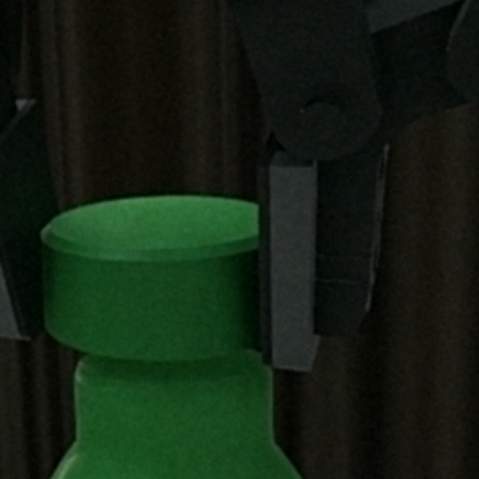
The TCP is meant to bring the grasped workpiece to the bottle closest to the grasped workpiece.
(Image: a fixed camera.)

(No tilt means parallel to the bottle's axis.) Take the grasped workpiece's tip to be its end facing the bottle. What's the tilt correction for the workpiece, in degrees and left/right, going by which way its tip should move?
1.9° right
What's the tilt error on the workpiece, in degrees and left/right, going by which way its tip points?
1.9° left
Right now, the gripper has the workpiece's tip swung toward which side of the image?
Left
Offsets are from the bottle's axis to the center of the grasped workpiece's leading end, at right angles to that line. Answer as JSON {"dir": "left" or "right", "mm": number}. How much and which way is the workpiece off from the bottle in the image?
{"dir": "left", "mm": 1.6}
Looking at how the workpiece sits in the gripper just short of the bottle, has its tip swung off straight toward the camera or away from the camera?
Its tip has swung 8.9° away from the camera.
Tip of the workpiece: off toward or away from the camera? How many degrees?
Away, 8.9°
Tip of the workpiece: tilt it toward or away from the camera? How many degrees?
Toward, 8.9°
